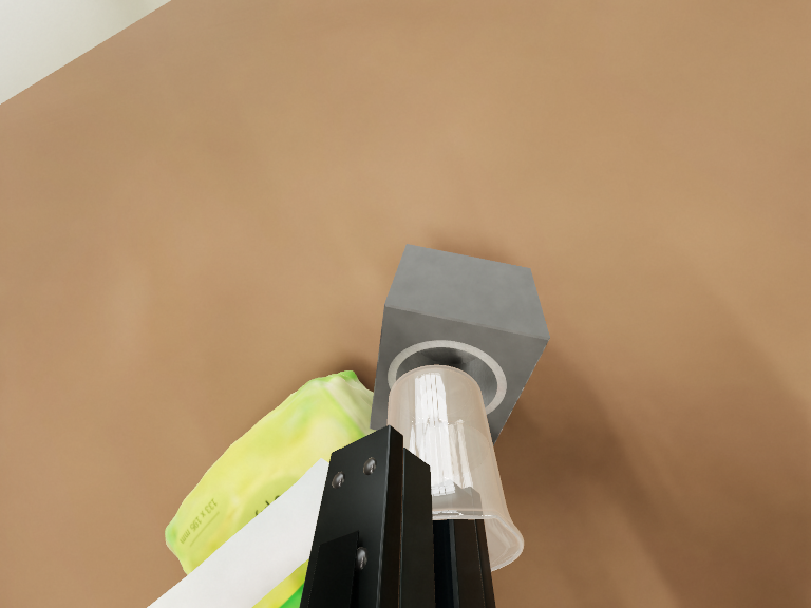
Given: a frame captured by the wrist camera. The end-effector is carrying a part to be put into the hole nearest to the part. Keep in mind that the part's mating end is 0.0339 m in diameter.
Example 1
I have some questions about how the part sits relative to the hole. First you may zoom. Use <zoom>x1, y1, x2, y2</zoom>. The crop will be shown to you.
<zoom>330, 250, 580, 500</zoom>
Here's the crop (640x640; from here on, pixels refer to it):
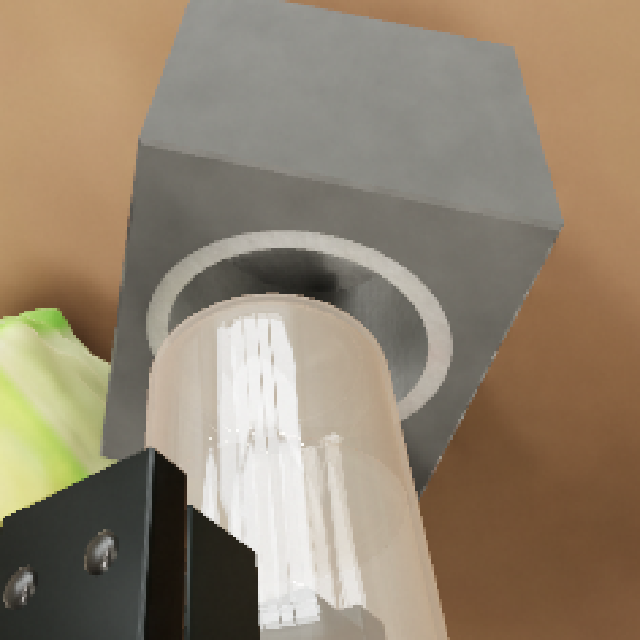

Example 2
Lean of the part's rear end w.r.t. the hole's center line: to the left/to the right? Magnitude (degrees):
9° right

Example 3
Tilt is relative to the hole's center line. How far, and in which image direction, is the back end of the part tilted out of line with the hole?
9° to the right

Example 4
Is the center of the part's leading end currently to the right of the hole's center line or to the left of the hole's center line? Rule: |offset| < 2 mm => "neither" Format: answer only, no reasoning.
Left

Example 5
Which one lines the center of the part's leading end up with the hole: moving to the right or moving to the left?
Right

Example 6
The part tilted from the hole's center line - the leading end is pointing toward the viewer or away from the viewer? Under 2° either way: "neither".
neither

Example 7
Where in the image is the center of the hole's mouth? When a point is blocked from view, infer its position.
(295, 345)

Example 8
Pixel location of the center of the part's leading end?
(266, 364)

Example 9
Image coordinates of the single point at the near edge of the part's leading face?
(273, 286)

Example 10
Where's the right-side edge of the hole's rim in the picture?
(427, 362)

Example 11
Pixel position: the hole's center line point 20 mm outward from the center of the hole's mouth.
(285, 463)

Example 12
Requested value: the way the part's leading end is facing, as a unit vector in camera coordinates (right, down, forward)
[0.01, -0.57, 0.82]

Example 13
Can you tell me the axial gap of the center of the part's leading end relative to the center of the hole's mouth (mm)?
3.6

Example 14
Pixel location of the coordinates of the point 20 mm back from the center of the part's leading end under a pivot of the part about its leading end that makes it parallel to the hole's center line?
(252, 487)

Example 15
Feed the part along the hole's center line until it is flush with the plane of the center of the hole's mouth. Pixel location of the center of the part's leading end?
(268, 345)
